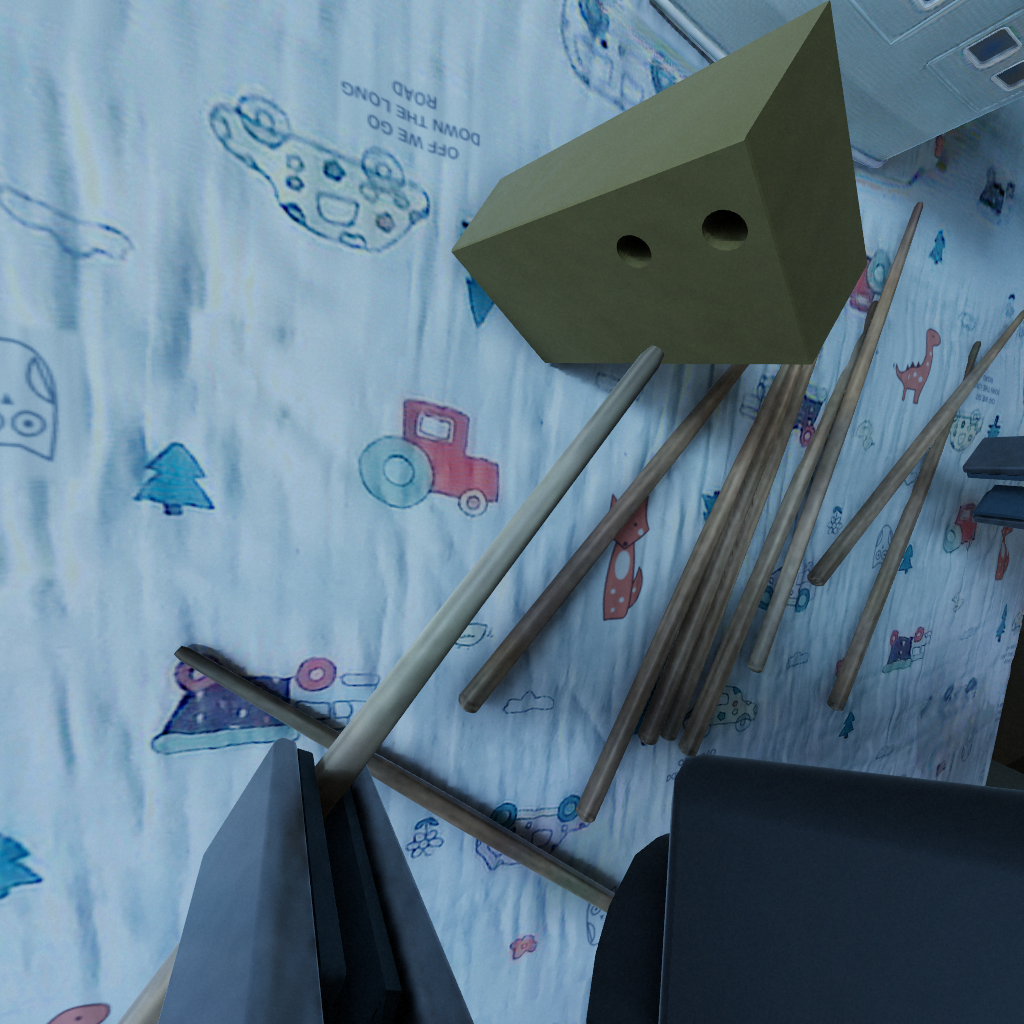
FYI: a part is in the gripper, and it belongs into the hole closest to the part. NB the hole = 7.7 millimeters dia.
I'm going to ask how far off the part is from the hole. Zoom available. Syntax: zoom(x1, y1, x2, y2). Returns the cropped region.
zoom(470, 150, 860, 540)
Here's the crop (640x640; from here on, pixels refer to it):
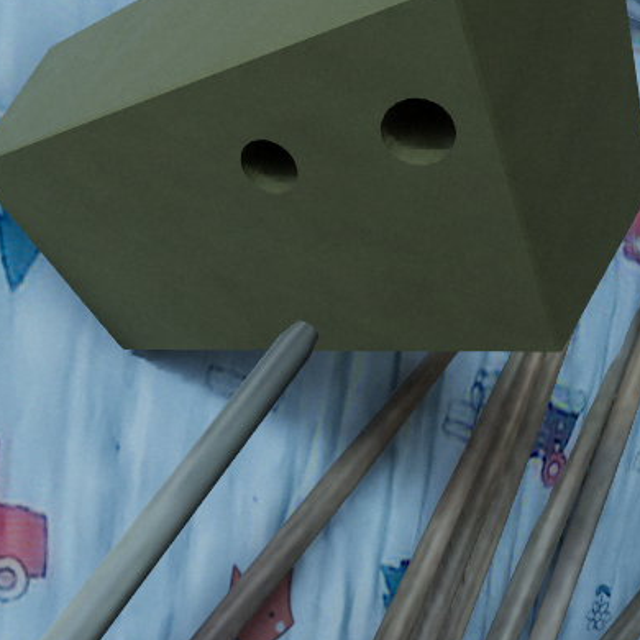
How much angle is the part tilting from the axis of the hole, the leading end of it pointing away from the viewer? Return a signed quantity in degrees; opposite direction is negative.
-10
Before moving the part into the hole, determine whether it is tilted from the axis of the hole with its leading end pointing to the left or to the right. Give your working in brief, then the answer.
Leading end at (307, 329)
30 mm back along its center line: (119, 575)
If it were straight, that would be at (150, 590)
The difference has a component of 34.8 px to the left
At about 10.42 px/mm, that's 34.8 / 10.42 = 3.3 mm
Its rear end leans asin(3.3 / 30) = 6° that way, so its leading end points to the right
So: right
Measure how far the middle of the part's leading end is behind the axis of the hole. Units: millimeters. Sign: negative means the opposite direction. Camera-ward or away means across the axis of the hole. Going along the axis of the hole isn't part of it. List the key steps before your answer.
Leading end at (307, 329), hole at (417, 132)
Gap along the axis ≈ 24.9 mm
Pushed straight in, it lands at (426, 131)
Its miss has a component of 5.3 px toward the viewer
Scale that way ≈ 8.8 px/mm
Offset = 5.3 / 8.8 = 0.6 mm
So: -0.6
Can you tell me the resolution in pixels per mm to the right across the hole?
9.9
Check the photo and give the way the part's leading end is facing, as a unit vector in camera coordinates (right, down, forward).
[0.60, -0.79, -0.07]
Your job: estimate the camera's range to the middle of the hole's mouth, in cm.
9.5 cm
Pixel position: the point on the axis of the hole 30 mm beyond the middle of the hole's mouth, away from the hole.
(273, 371)
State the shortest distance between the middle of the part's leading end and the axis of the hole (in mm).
1.0
